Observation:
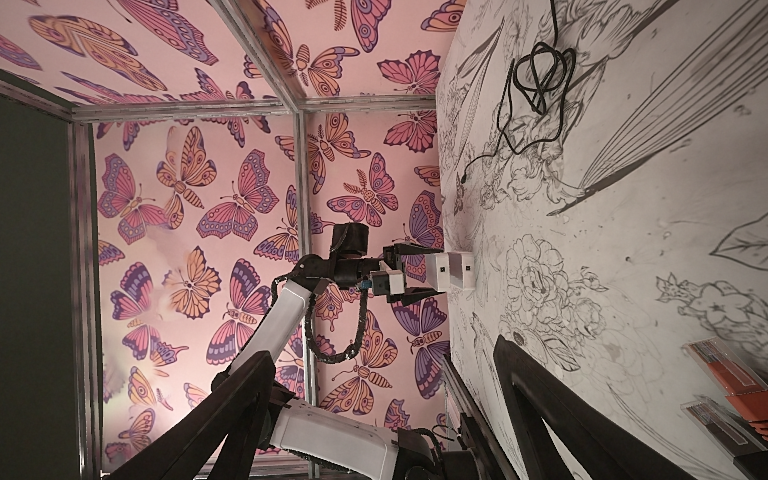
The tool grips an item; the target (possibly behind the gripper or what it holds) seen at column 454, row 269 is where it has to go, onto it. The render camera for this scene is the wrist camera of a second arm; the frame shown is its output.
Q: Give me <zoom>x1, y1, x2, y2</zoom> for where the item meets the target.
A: <zoom>390, 210, 490, 310</zoom>
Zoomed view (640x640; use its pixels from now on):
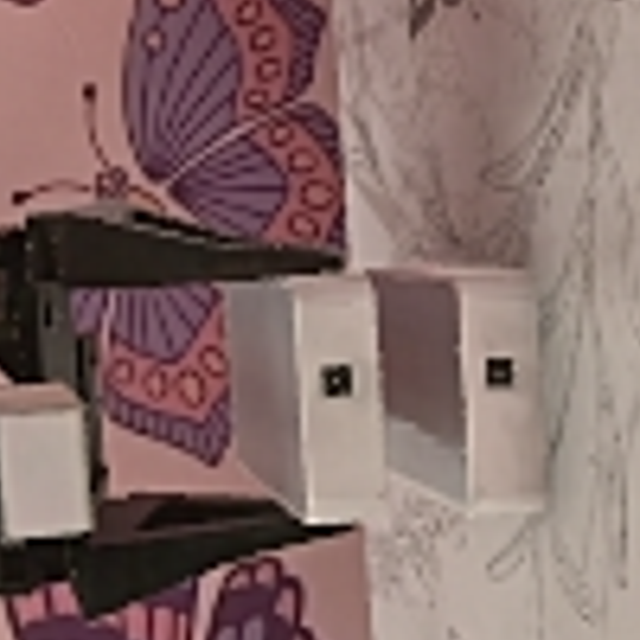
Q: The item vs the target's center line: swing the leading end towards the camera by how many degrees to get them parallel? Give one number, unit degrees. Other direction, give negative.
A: 0.6
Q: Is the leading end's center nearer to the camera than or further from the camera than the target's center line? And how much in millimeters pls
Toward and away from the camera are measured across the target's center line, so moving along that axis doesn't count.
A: Can't tell exactly from this view: somewhere between 35.0 mm nearer and 7.0 mm nearer. I'd look again from closer, or from another side.
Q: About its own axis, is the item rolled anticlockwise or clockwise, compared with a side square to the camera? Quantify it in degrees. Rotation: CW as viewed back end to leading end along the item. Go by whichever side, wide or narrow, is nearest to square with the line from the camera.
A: Clockwise, 7.7°
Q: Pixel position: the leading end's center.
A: [335, 376]
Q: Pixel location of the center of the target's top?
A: [410, 380]
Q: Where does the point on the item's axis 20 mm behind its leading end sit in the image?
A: [268, 381]
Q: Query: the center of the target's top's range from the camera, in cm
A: 48.9 cm
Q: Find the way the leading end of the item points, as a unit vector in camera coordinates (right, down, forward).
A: [1.00, -0.07, 0.02]
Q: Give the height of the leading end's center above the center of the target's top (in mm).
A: 25.5 mm
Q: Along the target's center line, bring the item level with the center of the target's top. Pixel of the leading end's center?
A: [421, 372]
